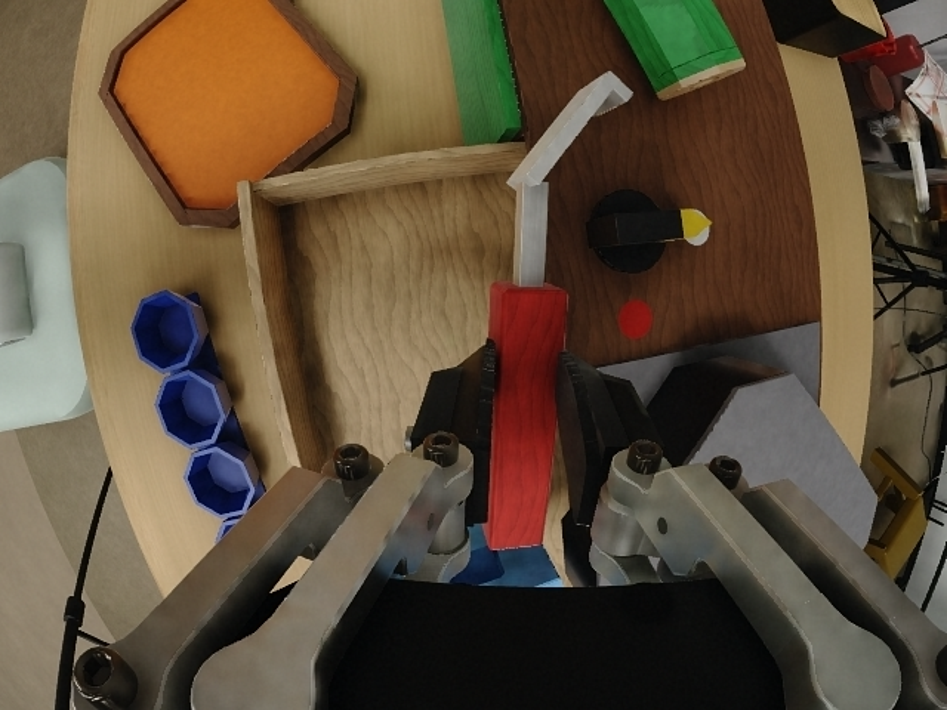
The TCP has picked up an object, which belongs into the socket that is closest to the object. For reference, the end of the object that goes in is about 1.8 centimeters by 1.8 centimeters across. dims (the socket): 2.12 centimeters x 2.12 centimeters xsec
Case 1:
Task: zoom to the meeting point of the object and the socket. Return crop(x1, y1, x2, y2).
crop(370, 360, 680, 670)
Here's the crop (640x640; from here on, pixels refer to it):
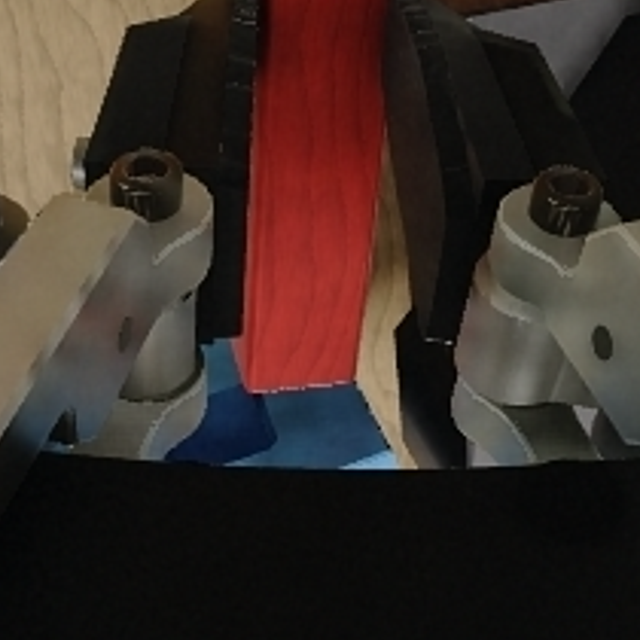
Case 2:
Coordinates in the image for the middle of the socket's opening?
x=209, y=430
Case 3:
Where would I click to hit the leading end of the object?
x=289, y=359
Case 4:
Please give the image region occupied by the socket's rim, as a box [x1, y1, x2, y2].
[146, 378, 279, 485]
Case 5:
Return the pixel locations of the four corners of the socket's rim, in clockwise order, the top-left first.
x=146, y=414, x=256, y=378, x=279, y=445, x=156, y=485
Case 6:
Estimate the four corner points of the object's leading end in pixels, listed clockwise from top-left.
x=225, y=331, x=328, y=323, x=358, y=387, x=245, y=399
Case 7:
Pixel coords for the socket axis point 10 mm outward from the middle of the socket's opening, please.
x=191, y=386
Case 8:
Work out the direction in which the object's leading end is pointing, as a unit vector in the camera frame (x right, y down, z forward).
[-0.03, 0.96, 0.27]
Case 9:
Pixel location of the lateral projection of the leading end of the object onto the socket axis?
x=188, y=380
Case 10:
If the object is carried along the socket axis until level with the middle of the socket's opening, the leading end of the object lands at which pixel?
x=307, y=411
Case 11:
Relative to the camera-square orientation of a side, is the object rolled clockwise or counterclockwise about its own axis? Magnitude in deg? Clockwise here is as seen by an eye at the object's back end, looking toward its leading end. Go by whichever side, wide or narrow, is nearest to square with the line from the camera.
Counterclockwise, 16°
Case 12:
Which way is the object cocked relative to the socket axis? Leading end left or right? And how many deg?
Left, 18°
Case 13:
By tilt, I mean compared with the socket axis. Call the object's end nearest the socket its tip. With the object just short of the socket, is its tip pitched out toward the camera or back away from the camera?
Back away from the camera
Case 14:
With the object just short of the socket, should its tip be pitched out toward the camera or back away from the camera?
Out toward the camera
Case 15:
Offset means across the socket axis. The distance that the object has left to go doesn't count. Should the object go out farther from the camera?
Yes
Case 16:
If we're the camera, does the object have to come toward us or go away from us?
away from us
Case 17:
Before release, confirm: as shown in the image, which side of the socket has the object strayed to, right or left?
Right
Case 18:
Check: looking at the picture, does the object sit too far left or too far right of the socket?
Too far right
